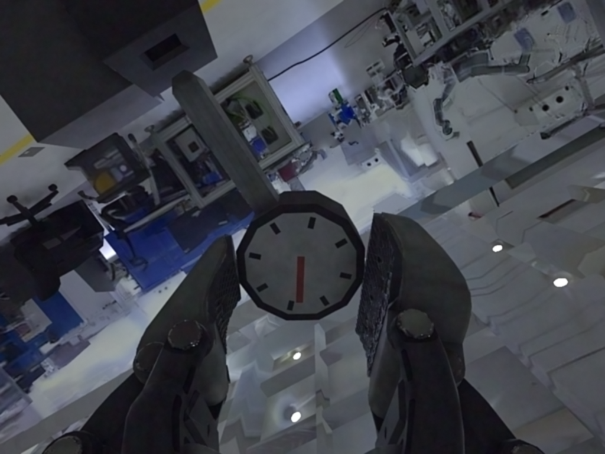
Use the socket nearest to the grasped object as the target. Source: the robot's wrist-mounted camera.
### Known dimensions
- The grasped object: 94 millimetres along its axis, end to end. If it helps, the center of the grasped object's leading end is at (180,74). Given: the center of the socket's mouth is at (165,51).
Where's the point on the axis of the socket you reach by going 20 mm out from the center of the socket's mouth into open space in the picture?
(206,114)
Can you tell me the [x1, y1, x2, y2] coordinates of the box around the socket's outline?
[140, 31, 188, 69]
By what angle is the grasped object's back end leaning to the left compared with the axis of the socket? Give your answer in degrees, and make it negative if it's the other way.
-1
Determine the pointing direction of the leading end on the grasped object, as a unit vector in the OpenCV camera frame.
[-0.53, -0.81, -0.27]
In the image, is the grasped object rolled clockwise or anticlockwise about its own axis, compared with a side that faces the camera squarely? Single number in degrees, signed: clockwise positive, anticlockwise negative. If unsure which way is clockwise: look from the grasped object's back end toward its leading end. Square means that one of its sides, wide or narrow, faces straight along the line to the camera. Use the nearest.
-14
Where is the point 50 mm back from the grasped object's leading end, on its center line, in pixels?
(268,205)
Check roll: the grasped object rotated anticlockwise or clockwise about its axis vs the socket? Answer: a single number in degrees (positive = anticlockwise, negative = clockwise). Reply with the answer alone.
12
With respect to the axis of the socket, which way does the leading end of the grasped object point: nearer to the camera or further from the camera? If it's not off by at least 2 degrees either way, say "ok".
Nearer
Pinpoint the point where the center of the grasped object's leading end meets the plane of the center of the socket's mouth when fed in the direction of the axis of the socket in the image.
(172,62)
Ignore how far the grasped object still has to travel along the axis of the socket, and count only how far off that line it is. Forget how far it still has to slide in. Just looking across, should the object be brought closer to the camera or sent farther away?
closer
